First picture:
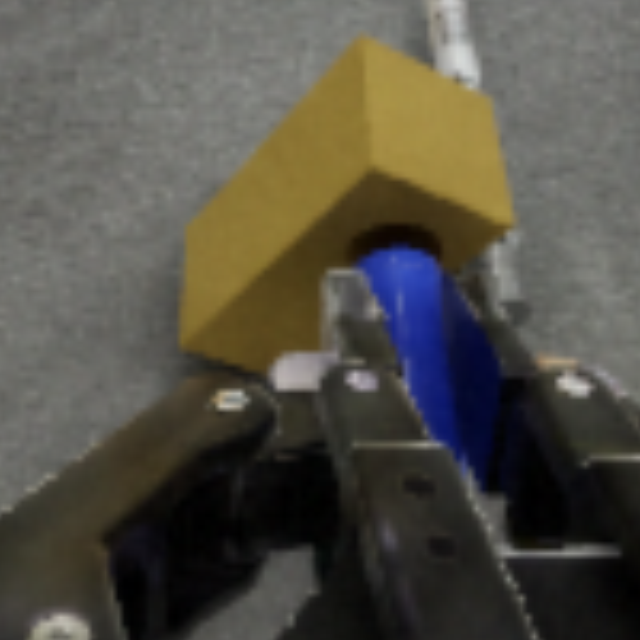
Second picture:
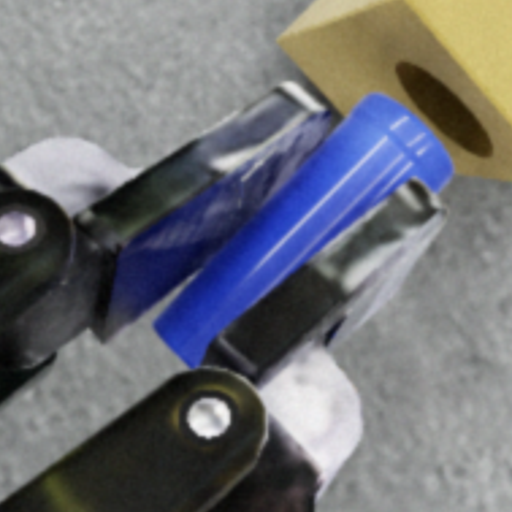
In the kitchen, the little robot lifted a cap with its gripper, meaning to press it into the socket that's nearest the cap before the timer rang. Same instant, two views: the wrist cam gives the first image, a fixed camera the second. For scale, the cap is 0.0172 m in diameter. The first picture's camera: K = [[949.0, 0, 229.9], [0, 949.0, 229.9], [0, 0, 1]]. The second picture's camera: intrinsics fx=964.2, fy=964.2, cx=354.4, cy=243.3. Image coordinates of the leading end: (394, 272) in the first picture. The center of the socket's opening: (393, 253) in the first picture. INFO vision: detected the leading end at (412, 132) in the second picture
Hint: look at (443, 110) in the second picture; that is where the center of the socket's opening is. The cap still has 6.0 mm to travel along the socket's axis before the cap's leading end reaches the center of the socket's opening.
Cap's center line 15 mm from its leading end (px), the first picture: (402, 338)
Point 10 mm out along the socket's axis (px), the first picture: (397, 295)
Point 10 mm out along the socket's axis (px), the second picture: (396, 158)
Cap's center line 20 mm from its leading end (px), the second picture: (317, 232)
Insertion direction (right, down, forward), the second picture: [0.69, -0.71, 0.12]
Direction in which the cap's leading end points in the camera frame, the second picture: [0.68, -0.72, 0.13]
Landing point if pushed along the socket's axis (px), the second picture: (441, 103)
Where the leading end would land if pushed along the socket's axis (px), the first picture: (392, 248)

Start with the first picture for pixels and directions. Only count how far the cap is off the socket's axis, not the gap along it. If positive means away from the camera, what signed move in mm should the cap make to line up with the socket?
+2 mm

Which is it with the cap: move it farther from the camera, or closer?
Move it farther from the camera, 2 mm.

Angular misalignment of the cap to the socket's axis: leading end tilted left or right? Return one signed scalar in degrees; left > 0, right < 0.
1
